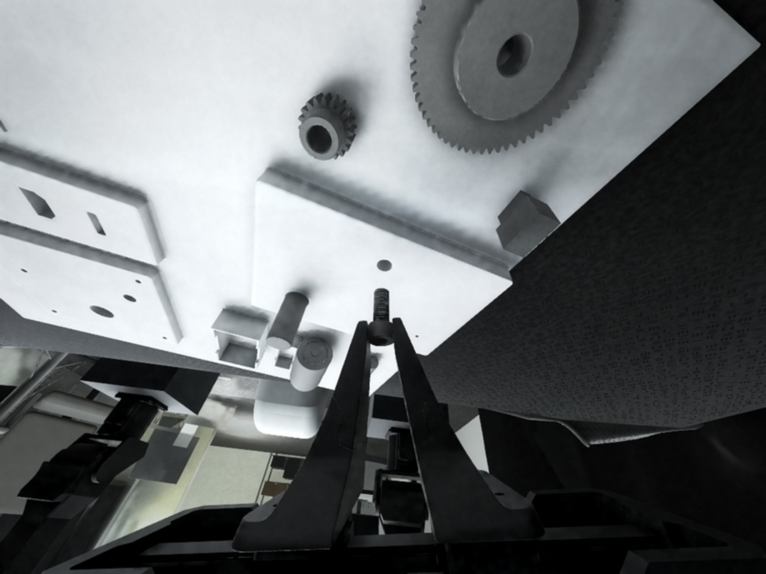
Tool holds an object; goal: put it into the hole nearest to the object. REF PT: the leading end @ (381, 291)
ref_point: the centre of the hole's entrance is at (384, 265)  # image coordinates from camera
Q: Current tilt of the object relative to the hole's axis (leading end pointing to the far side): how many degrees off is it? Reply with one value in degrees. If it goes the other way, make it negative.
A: -7
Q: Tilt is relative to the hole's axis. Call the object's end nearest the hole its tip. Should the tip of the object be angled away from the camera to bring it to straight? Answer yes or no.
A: yes
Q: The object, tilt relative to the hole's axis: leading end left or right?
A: left
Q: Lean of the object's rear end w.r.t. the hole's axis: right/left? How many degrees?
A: right, 5°
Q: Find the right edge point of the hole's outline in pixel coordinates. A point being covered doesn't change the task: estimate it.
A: (392, 266)
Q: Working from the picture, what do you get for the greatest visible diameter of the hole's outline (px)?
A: 15 px
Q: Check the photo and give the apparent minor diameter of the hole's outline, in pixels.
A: 11 px
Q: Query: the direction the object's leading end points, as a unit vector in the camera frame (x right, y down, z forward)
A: [0.01, -0.81, 0.59]
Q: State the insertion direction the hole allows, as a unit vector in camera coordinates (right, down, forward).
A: [0.08, -0.73, 0.68]
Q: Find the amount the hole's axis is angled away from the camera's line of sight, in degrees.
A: 42°
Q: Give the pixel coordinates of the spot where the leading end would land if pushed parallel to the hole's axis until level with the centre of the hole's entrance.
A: (384, 265)
